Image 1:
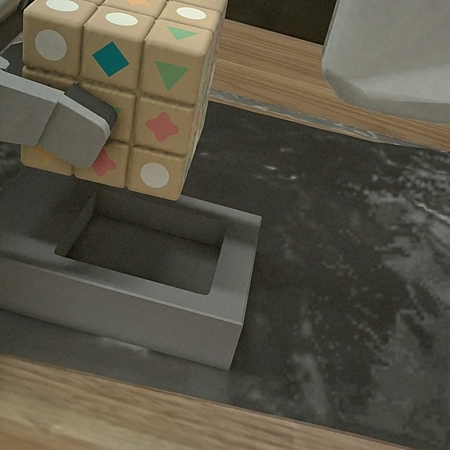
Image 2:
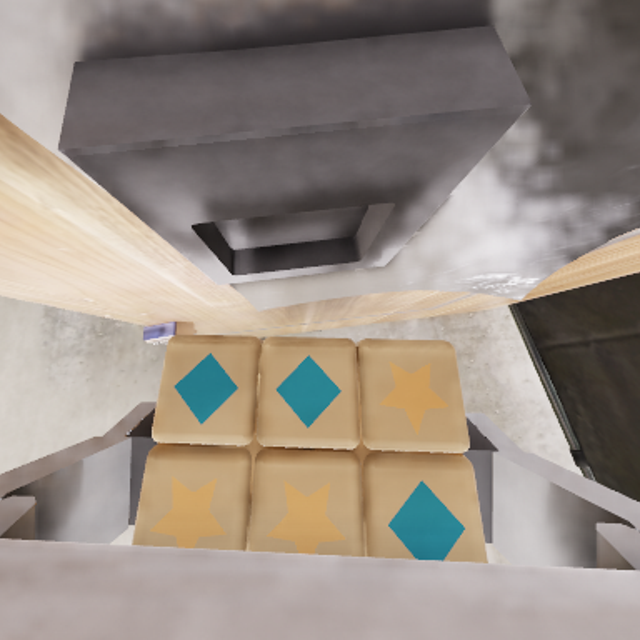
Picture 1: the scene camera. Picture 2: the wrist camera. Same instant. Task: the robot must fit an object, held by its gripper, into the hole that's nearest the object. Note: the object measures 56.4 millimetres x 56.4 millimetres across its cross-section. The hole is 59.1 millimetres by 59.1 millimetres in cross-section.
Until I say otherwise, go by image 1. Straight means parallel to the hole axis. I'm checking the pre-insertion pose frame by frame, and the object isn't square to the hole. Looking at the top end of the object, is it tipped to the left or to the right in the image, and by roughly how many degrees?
To the left, about 3°

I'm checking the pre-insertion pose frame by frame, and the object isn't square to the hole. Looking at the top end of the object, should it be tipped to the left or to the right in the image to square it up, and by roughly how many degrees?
To the right, about 3°

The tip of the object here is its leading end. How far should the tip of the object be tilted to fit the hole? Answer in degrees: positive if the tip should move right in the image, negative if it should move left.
-3°

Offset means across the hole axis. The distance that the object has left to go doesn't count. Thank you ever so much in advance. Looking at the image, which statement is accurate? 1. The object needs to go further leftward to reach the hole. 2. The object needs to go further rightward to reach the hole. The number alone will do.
2

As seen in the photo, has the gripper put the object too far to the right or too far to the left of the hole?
It has put it too far to the left.

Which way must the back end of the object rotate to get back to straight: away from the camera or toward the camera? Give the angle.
Away from the camera, 8°

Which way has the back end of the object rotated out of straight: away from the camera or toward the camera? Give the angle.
Toward the camera, 8°

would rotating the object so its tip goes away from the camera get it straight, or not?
no

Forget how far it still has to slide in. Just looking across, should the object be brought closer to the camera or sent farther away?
closer

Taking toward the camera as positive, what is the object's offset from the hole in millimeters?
-3.1 mm

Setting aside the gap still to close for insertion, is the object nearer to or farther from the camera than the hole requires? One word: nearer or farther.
farther
